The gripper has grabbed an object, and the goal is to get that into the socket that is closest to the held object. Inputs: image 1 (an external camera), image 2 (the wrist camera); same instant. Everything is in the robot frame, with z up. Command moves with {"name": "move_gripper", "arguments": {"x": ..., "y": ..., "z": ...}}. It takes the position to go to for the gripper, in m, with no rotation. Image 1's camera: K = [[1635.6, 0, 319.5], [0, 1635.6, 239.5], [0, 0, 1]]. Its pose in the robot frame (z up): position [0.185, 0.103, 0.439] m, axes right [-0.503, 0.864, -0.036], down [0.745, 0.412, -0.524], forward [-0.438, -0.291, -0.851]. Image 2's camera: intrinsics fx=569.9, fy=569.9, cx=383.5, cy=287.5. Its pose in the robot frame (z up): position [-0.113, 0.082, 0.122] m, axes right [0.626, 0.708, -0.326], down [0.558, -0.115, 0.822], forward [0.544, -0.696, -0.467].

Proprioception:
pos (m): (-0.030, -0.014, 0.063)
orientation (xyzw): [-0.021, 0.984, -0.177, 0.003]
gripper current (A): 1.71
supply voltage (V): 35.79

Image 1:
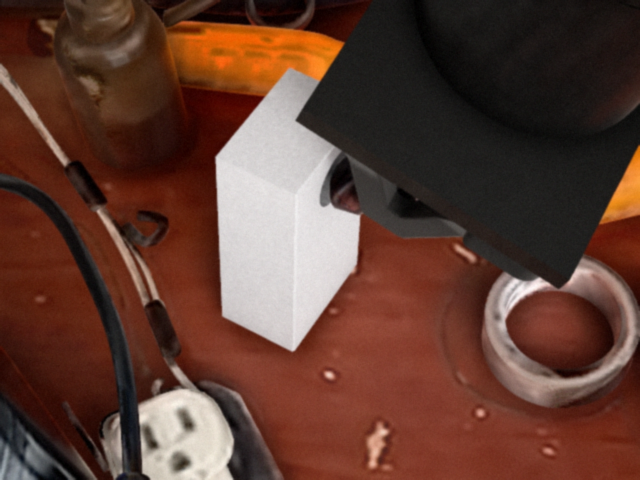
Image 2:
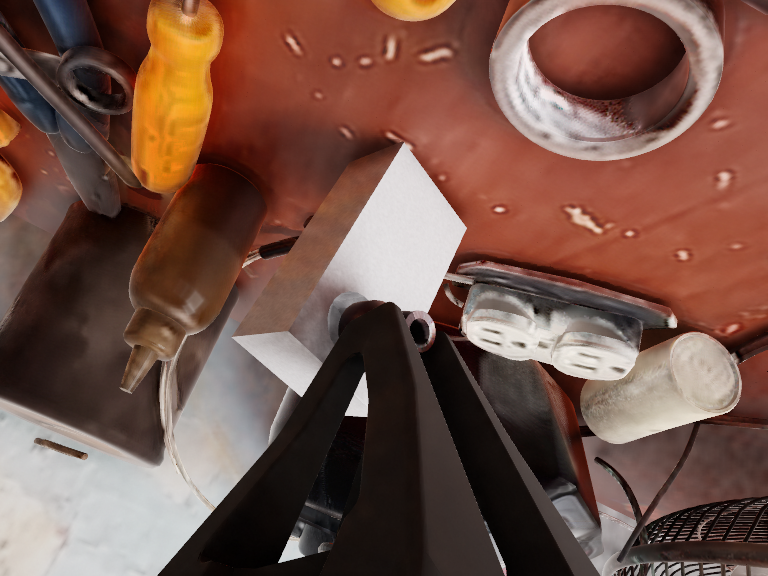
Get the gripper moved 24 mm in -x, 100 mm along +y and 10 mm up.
{"name": "move_gripper", "arguments": {"x": -0.054, "y": 0.086, "z": 0.073}}
